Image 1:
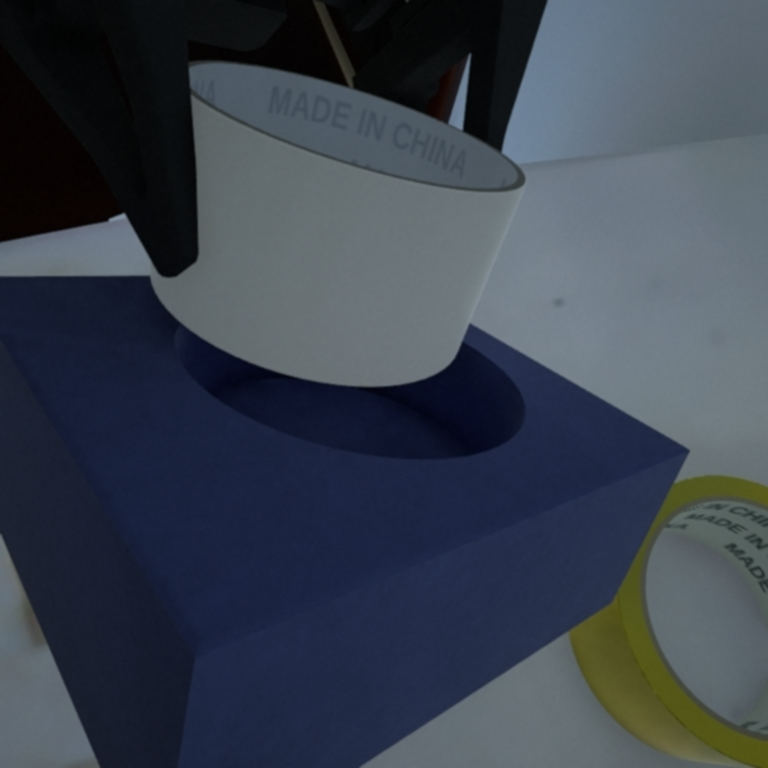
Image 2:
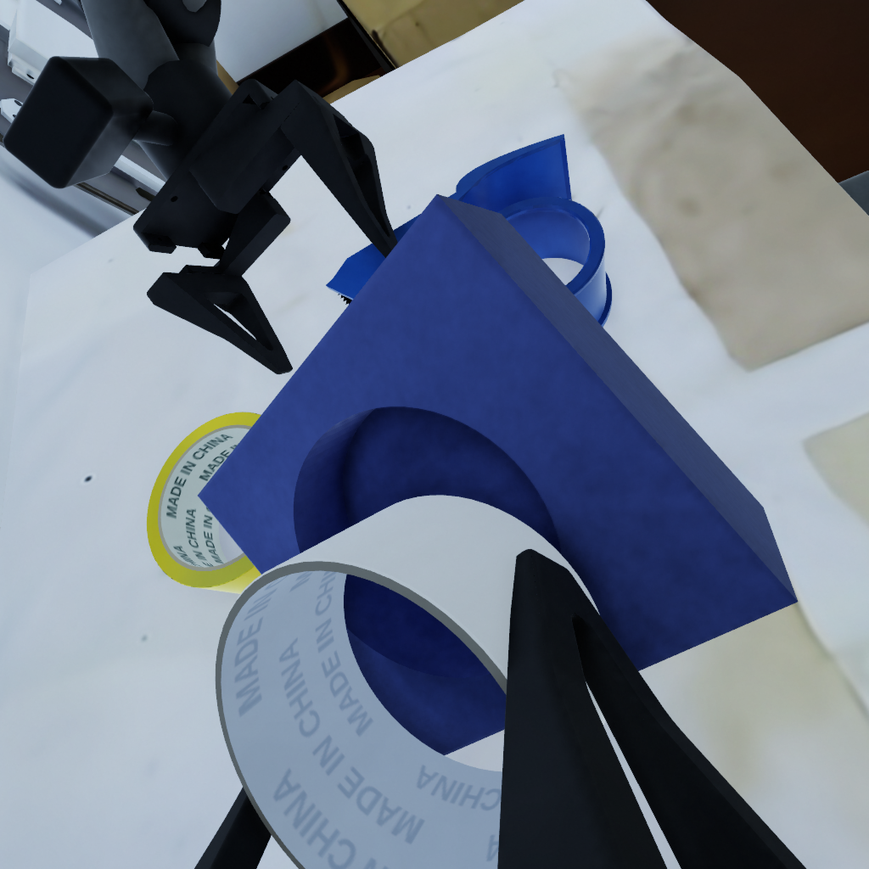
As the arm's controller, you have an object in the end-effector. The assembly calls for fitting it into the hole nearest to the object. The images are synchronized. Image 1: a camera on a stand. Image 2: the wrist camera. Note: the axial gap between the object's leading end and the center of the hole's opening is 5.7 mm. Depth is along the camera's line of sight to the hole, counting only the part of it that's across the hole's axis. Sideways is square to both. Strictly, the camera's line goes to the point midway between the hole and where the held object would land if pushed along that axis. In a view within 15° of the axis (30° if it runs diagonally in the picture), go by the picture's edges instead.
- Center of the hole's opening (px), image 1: (356, 360)
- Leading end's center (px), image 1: (313, 296)
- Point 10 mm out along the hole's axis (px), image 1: (366, 321)
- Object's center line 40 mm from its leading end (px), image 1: (352, 143)
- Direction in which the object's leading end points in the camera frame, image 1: [-0.28, 0.81, 0.52]
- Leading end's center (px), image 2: (457, 639)
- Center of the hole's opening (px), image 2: (413, 550)
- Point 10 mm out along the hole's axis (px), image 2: (396, 568)
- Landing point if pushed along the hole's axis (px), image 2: (464, 626)
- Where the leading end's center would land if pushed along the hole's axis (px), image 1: (309, 316)

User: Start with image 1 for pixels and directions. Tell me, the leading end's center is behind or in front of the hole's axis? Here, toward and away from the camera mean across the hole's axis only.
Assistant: Behind

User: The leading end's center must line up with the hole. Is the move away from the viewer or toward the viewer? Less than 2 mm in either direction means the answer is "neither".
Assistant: Toward

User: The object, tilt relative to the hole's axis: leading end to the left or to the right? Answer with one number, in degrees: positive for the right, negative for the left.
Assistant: -3

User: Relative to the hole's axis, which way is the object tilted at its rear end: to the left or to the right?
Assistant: Right

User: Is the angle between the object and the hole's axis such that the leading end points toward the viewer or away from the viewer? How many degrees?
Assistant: Away, 7°

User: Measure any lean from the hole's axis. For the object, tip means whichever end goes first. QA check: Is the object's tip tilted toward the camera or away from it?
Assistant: The tip is tilted 7° away from the camera.

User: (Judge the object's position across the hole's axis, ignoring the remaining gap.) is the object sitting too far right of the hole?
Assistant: no

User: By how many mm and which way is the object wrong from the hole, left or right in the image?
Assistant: 13.9 mm left

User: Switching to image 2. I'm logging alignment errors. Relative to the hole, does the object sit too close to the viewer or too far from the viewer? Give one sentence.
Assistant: It sits too far from the viewer.

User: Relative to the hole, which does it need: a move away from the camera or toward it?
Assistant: toward

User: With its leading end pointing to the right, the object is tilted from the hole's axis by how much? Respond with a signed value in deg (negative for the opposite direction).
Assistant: 6
